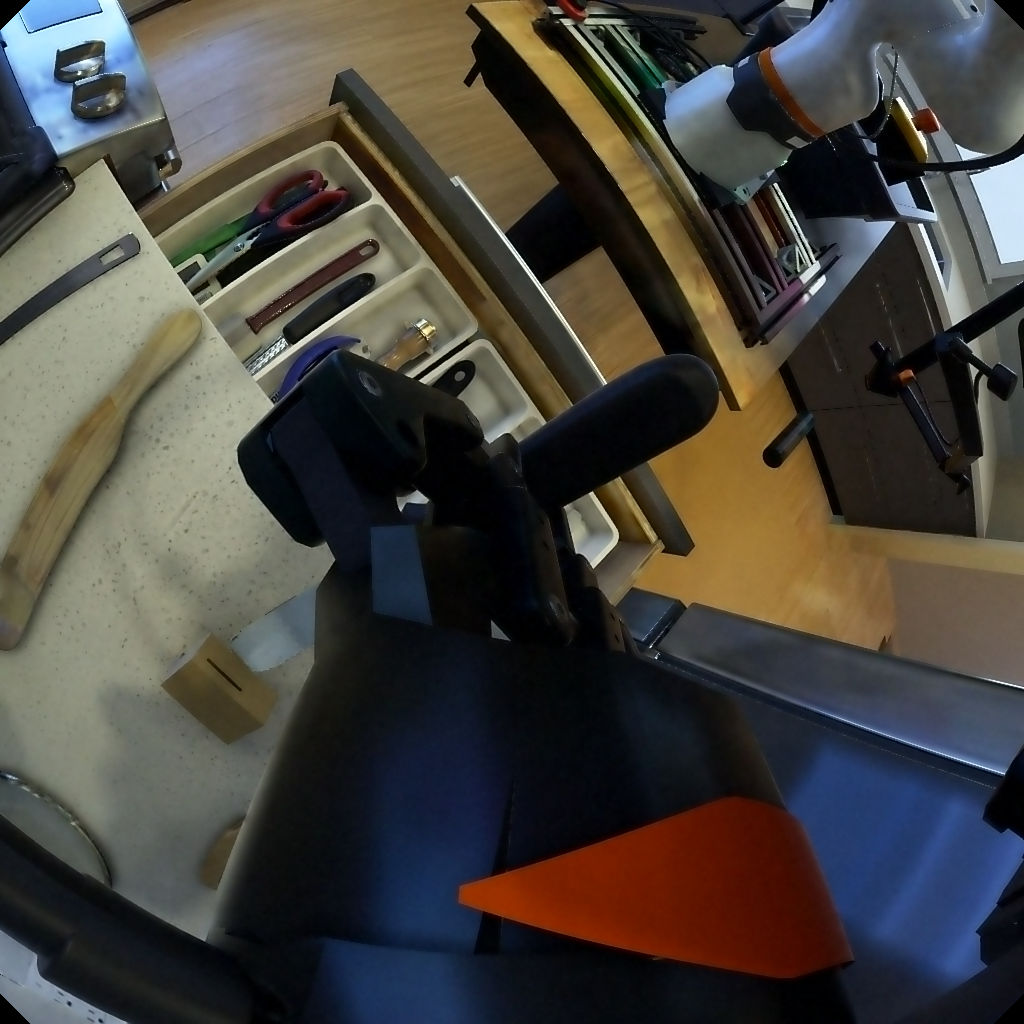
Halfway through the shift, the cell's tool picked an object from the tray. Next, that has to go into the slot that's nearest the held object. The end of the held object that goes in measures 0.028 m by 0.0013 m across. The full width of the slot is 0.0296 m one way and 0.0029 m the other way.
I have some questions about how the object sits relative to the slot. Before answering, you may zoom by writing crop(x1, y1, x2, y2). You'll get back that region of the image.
crop(190, 570, 380, 760)
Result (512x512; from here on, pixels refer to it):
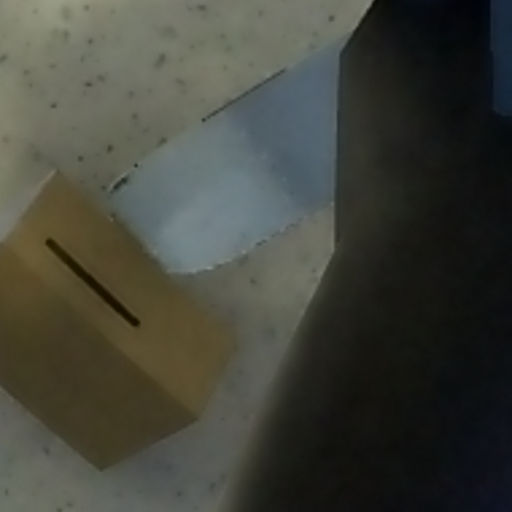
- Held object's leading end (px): (130, 245)
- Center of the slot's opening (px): (93, 284)
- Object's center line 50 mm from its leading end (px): (245, 170)
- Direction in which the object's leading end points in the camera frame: [-0.81, 0.48, 0.34]
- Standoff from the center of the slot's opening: 16.9 mm
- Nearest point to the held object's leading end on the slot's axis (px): (130, 257)
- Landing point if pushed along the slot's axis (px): (93, 271)
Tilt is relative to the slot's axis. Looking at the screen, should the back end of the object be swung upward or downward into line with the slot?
upward
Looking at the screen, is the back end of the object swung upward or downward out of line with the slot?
downward
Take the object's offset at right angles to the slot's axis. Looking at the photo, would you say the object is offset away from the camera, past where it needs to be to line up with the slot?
Yes
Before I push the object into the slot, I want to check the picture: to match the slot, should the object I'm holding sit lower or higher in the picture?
lower
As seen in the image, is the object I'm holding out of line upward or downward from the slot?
upward
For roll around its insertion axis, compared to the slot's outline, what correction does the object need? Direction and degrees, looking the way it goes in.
Counterclockwise 4°
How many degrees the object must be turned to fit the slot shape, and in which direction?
4° counterclockwise
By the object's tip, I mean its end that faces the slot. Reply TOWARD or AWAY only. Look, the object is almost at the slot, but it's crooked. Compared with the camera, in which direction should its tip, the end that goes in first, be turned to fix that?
TOWARD
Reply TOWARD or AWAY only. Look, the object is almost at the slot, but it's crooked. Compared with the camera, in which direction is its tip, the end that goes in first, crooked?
AWAY
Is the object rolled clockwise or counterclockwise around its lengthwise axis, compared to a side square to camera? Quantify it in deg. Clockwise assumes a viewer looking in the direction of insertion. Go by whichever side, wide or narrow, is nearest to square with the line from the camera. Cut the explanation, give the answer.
Counterclockwise, 14°
